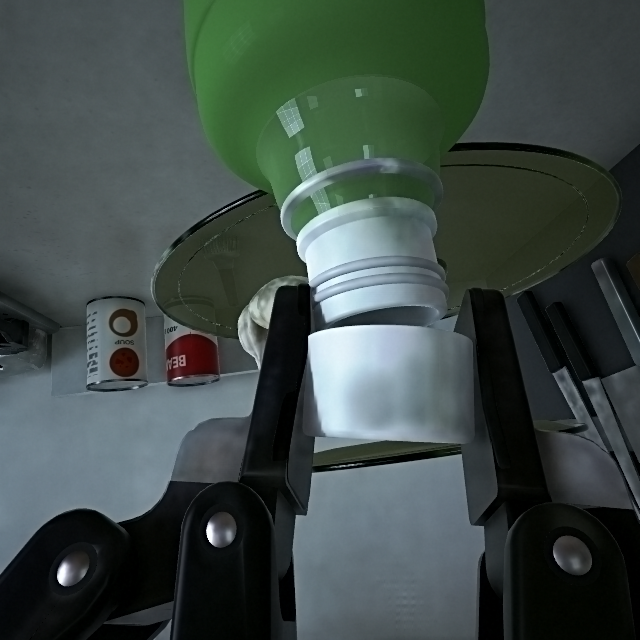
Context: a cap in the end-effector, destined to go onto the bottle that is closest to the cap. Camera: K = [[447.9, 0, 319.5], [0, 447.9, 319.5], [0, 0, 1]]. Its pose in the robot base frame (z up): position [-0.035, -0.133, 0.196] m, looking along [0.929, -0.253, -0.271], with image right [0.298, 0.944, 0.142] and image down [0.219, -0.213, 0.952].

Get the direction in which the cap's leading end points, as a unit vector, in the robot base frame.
[0.03, 0.19, -0.98]

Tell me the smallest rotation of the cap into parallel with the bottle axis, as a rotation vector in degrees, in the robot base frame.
[-11, 2, 0]

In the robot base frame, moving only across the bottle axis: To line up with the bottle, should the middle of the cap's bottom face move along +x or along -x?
+x

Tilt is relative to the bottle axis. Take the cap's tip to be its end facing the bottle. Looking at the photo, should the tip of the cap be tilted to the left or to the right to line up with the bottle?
To the left.

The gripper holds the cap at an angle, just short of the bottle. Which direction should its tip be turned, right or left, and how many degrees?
Left, 11 degrees

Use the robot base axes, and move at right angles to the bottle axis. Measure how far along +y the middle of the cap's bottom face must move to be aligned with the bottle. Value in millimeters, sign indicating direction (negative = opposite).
-0.8

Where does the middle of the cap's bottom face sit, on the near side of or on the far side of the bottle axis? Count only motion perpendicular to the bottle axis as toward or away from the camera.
near side

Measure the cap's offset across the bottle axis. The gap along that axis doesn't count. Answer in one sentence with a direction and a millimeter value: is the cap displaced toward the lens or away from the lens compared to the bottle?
It is displaced 4.3 mm toward the lens.
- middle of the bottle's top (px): [381, 325]
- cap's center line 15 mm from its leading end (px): [385, 427]
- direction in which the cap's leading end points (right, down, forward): [0.05, -0.97, 0.25]
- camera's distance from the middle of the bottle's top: 8.8 cm
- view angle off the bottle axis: 76°
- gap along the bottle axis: 4.6 mm
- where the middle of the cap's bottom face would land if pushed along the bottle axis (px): [382, 319]
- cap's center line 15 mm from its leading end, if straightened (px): [402, 427]
